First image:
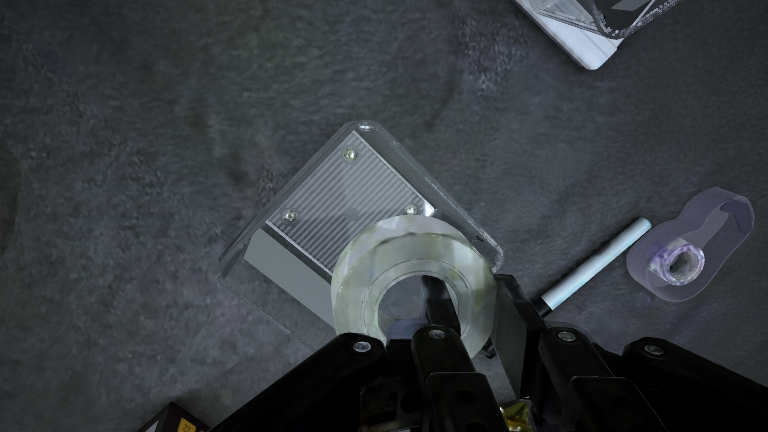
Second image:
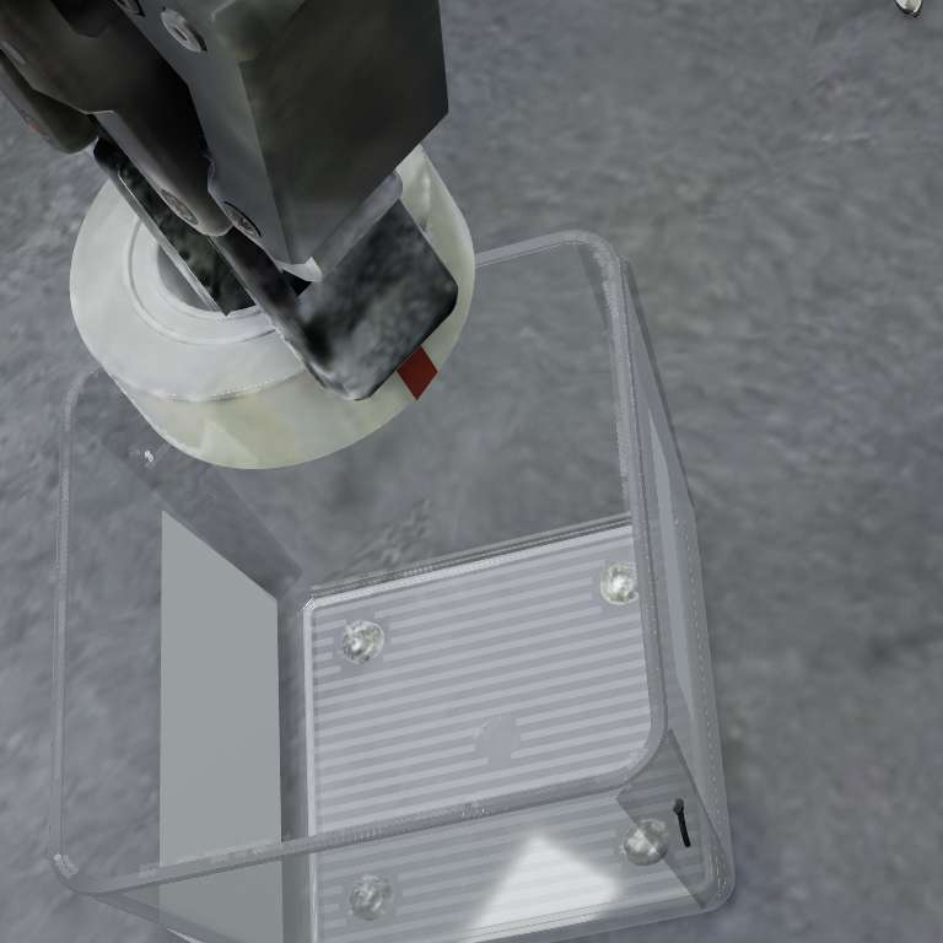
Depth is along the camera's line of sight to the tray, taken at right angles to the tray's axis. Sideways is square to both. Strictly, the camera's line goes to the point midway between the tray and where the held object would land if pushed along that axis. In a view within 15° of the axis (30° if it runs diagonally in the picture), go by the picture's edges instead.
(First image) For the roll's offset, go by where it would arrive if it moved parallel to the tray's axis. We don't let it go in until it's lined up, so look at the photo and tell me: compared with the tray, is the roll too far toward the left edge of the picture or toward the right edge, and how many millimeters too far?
Toward the right edge, 12.9 mm
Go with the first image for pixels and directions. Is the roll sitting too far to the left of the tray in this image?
No
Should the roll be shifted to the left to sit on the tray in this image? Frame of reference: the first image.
Yes
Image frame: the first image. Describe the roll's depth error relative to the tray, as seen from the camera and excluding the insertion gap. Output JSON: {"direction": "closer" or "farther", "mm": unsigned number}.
{"direction": "closer", "mm": 13.3}
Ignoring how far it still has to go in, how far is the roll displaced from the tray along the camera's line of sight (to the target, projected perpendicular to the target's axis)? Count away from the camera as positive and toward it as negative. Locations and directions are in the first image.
-13.3 mm
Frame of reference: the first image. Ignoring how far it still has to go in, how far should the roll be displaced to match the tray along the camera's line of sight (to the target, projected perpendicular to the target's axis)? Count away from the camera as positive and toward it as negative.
+13.3 mm
